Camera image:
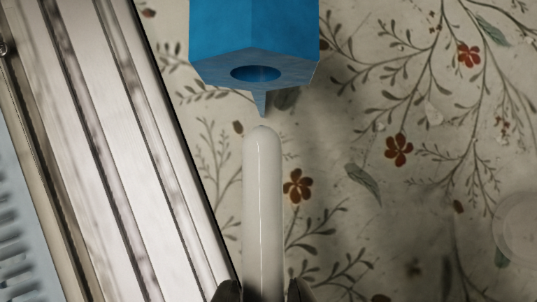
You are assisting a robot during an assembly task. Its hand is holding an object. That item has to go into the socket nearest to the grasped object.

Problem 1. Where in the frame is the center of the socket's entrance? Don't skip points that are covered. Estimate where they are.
[255, 74]
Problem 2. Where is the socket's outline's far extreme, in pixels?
[255, 82]
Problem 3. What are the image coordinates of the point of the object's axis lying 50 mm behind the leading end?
[262, 275]
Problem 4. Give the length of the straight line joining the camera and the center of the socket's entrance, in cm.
10.6 cm
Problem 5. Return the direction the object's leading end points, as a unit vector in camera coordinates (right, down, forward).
[-0.01, -1.00, -0.05]
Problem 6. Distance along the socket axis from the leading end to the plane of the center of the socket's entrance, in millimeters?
17 mm
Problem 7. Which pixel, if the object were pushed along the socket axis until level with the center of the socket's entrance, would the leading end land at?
[261, 72]
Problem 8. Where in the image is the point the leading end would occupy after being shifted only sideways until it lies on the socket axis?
[255, 125]
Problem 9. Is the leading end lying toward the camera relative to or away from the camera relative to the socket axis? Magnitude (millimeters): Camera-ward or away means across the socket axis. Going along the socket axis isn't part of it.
toward, 2 mm
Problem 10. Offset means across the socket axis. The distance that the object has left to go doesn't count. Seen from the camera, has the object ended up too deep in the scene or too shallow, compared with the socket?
Too shallow
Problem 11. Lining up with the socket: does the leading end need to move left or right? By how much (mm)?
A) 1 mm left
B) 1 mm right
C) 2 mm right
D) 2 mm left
D
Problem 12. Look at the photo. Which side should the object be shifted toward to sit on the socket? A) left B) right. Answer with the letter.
A
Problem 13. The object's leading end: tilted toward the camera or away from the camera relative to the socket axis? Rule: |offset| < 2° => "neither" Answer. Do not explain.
toward
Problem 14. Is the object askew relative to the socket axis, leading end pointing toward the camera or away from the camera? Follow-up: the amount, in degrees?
toward, 7.6°
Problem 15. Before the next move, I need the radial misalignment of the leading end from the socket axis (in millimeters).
3 mm
